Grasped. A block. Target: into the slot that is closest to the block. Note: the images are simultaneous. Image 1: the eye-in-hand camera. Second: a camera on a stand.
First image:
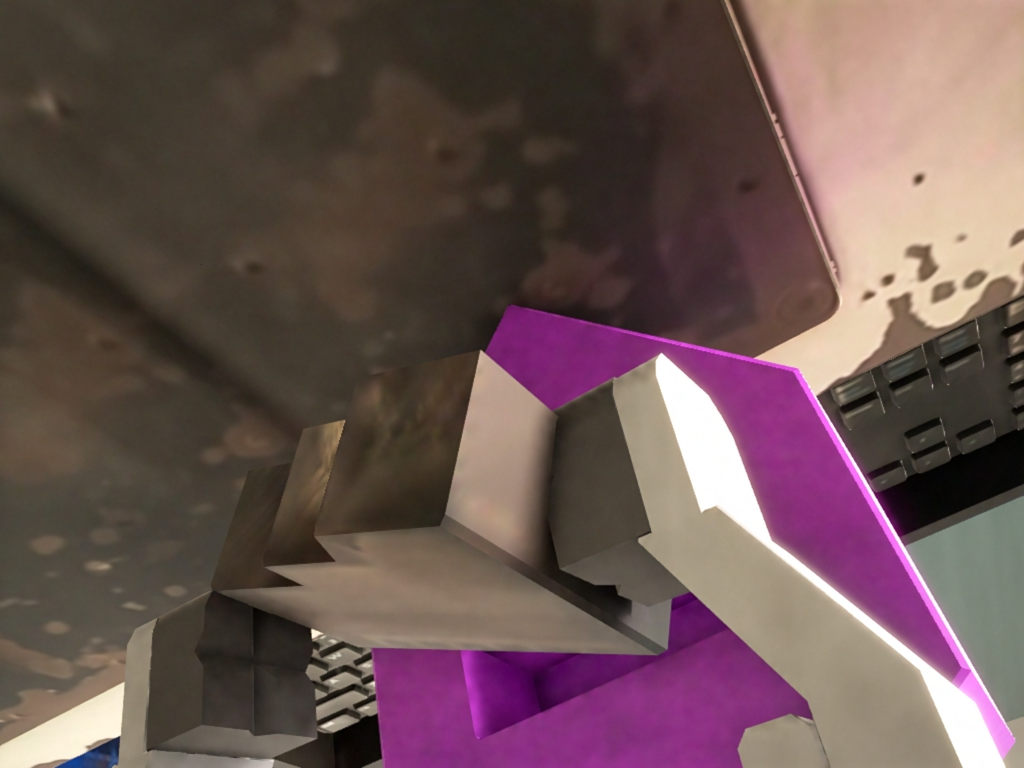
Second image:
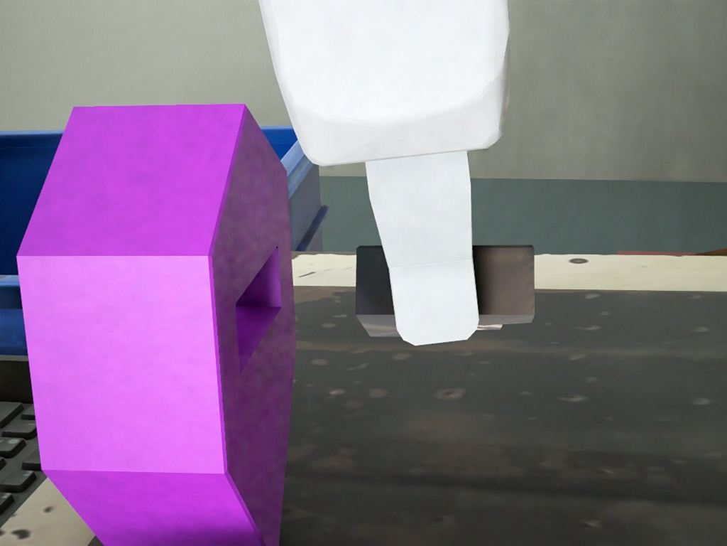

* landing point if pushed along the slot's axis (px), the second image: [261, 293]
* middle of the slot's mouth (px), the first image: [601, 624]
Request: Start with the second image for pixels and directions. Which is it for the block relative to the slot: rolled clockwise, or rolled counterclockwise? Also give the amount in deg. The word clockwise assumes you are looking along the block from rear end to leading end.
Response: 25 degrees clockwise
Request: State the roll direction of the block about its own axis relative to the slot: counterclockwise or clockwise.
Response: clockwise
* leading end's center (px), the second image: [363, 294]
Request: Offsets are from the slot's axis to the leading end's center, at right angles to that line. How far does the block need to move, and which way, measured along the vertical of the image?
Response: 3 mm toward the bottom
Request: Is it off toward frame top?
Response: Yes
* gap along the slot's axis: 0.026 m
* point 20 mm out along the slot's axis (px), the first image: [534, 581]
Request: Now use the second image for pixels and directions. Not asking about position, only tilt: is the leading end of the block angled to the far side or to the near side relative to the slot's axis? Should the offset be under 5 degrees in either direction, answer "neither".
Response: neither
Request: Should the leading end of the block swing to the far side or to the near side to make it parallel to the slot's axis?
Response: far side
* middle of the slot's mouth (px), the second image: [260, 305]
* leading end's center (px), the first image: [503, 590]
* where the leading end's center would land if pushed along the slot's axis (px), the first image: [594, 644]
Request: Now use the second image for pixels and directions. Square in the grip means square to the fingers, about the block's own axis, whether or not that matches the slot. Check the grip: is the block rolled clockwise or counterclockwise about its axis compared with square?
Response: clockwise
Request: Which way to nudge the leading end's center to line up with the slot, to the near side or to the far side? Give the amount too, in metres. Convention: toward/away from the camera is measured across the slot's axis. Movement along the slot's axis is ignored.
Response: 0.001 m to the near side
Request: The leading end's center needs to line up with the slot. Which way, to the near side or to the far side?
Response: near side
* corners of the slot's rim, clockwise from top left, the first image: [458, 639], [730, 505], [775, 607], [476, 741]
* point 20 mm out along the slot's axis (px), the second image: [340, 305]
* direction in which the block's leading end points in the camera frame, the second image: [-1.00, 0.00, 0.08]
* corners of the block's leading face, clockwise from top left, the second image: [356, 245], [371, 276], [370, 336], [355, 314]
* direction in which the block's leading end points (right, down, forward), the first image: [0.58, 0.47, 0.67]
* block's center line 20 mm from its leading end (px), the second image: [445, 294]
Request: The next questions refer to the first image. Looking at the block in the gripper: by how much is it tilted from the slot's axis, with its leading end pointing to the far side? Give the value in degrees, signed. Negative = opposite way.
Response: -3
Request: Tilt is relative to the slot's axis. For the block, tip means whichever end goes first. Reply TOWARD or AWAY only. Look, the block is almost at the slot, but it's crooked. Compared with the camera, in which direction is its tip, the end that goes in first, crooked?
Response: TOWARD
